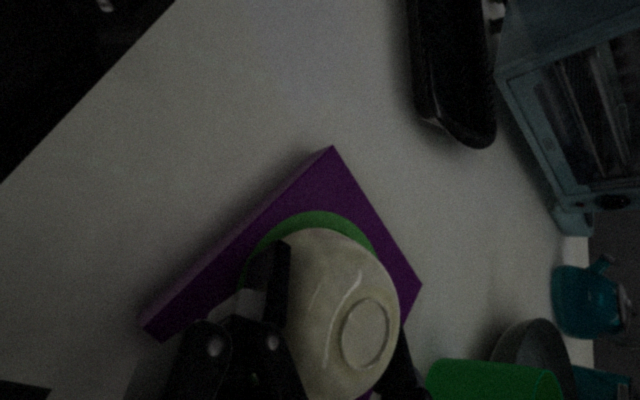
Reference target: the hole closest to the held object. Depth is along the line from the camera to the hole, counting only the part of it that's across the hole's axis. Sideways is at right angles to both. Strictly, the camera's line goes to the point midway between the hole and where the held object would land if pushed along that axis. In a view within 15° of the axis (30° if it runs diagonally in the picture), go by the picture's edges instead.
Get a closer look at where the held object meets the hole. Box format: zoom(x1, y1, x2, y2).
zoom(40, 40, 400, 400)
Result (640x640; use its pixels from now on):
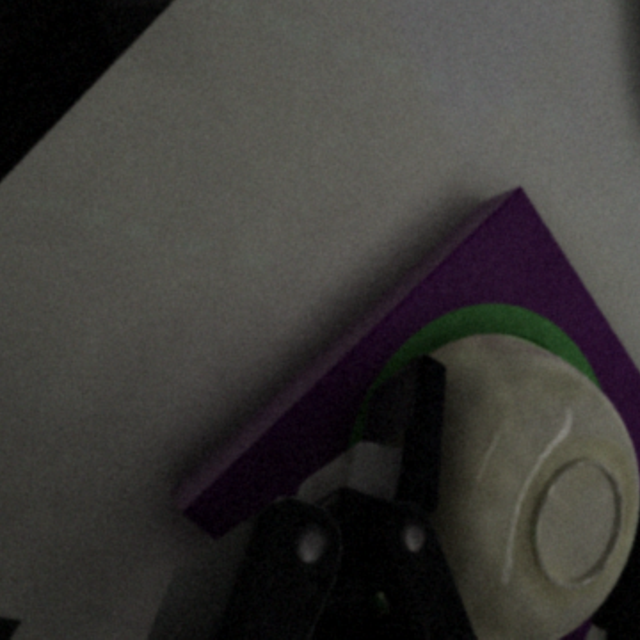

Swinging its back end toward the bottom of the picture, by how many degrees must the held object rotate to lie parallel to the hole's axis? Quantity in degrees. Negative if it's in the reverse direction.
-6

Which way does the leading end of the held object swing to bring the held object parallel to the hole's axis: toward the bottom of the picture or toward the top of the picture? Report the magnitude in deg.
Down, 6°

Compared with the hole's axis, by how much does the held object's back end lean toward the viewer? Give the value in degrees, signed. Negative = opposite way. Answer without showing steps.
+1

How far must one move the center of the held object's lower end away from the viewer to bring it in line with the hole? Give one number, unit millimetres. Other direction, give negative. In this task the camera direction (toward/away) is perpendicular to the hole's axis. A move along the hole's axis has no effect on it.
+10.4

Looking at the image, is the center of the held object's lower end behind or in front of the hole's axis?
In front
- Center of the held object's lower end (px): [488, 476]
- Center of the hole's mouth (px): [505, 472]
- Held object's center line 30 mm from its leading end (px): [561, 510]
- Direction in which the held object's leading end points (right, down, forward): [-0.59, 0.03, 0.81]
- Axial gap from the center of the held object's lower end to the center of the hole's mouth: 5.7 mm
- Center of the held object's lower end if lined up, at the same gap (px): [517, 475]
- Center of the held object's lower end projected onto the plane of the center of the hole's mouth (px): [477, 473]
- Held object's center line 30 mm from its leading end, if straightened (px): [564, 496]
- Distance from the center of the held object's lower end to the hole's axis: 10.6 mm
